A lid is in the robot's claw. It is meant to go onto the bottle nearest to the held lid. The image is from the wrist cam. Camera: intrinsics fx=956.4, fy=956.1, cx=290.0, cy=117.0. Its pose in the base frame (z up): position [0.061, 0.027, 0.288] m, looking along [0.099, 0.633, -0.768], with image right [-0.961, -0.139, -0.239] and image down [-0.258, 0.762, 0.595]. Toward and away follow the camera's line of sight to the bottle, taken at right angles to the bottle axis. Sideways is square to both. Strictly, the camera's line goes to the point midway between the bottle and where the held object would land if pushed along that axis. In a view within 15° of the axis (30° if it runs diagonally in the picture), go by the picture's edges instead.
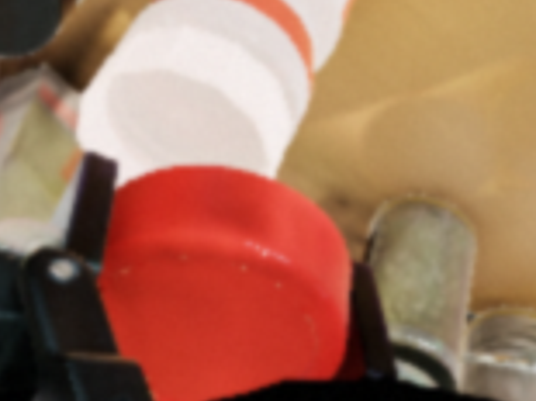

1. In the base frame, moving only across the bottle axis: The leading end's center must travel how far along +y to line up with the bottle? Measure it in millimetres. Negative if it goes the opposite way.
0.7
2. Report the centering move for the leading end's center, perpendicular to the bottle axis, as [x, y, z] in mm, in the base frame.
[19.6, 0.7, 0.0]
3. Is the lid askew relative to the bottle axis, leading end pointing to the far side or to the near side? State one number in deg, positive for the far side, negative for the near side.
4.3
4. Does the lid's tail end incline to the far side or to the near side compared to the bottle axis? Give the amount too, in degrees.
4.3° to the near side
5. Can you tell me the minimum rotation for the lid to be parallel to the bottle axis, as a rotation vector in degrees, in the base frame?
[-2, 9, 0]
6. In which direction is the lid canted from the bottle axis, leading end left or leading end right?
left
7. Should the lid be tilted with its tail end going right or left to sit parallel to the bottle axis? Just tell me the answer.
left
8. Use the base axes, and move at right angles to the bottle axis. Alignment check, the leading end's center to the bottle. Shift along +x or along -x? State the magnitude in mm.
19.6 mm +x
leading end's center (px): (216, 265)
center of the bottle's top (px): (174, 150)
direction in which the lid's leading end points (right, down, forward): [0.08, -0.60, 0.80]
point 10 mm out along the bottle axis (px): (159, 178)
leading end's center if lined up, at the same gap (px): (125, 242)
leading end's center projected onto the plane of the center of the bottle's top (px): (256, 170)
